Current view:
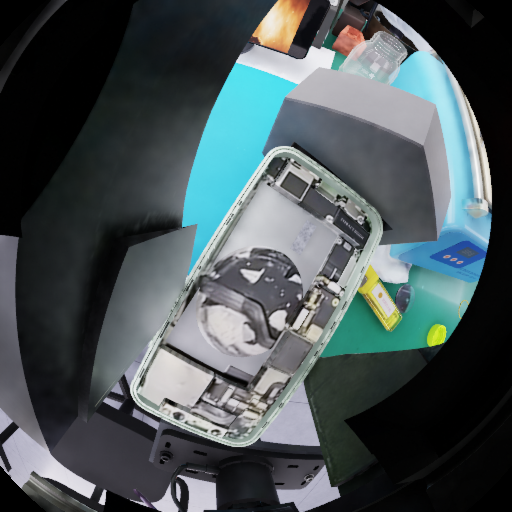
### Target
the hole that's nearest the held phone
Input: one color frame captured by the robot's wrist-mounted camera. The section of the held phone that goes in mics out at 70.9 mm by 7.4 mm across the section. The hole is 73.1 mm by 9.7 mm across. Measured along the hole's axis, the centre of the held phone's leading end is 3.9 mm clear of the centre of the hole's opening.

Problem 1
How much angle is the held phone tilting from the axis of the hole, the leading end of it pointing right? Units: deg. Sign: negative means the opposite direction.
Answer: -4
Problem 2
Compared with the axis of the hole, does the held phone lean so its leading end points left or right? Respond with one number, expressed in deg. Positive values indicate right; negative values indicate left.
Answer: -4
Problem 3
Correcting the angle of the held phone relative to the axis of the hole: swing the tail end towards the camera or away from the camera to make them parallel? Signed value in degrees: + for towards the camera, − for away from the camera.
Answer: 0
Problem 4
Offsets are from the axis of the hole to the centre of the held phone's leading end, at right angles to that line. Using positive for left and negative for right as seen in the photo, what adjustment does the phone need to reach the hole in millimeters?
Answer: -5.3 mm
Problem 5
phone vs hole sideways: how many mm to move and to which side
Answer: 5.3 mm, right
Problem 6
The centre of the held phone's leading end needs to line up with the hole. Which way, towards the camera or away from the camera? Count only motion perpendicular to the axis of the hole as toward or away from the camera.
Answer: away
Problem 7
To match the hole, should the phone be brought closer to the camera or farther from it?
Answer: Farther
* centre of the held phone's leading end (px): [336, 181]
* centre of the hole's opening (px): [344, 188]
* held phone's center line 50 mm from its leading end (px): [289, 267]
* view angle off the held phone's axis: 58°
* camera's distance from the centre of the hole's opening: 12.8 cm
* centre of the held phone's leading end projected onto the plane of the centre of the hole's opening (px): [340, 176]
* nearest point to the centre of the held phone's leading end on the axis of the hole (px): [341, 193]
